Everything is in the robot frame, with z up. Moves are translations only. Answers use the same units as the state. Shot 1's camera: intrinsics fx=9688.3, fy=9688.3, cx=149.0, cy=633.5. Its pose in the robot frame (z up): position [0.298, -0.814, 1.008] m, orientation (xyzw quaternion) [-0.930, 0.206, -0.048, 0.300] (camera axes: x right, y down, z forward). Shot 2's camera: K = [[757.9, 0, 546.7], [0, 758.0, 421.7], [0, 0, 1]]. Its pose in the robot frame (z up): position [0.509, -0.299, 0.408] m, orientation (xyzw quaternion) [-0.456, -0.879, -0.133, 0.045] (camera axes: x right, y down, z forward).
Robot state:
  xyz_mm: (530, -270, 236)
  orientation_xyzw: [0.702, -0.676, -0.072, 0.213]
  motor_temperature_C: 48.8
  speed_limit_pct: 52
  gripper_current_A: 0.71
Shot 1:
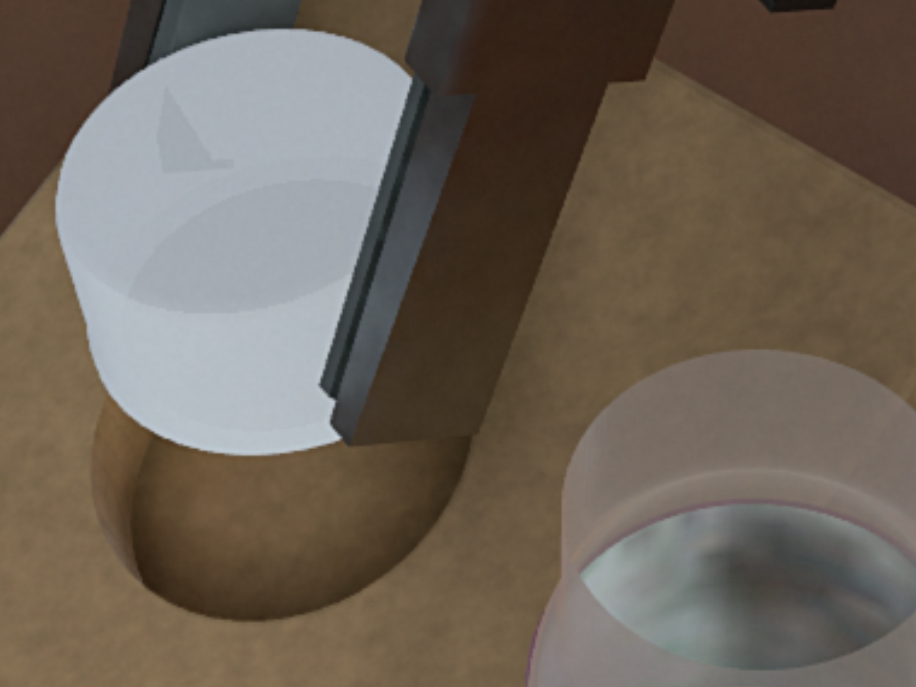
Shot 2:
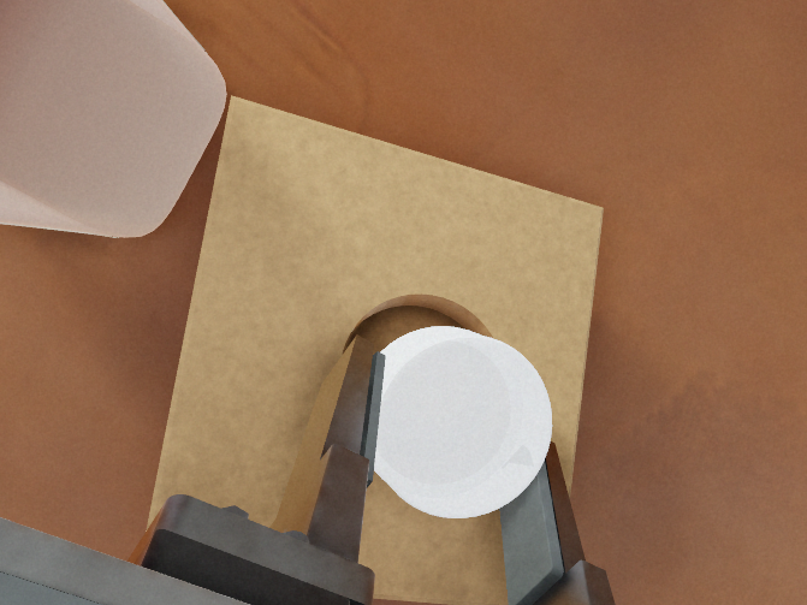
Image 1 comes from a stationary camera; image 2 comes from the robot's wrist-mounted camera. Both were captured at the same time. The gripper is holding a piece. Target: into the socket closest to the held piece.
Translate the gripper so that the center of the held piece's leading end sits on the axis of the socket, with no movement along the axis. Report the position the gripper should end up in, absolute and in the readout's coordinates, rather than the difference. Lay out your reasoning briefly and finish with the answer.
Now at (530, -270, 236)
Move by (-7, -7, -3)
x: 530 - 7 = 523
y: -270 - 7 = -277
z: 236 - 3 = 233
So: (523, -277, 233)
